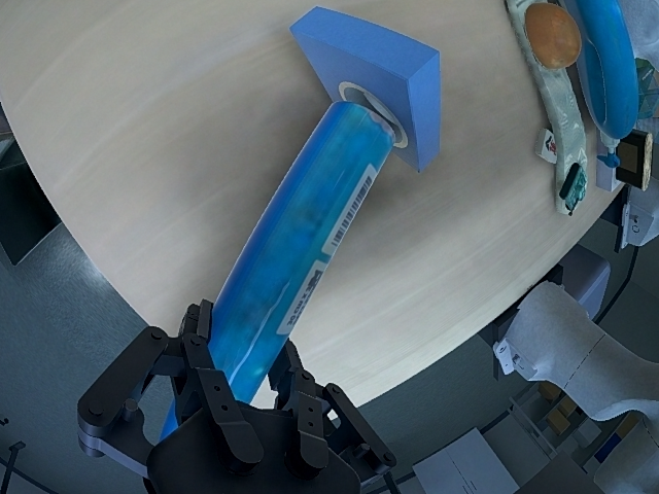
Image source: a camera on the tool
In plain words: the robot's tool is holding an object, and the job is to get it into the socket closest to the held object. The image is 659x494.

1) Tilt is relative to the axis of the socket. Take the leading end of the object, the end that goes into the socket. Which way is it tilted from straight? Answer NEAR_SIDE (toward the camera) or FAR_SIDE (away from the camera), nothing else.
FAR_SIDE
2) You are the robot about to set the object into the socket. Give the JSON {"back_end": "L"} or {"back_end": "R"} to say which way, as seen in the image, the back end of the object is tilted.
{"back_end": "R"}
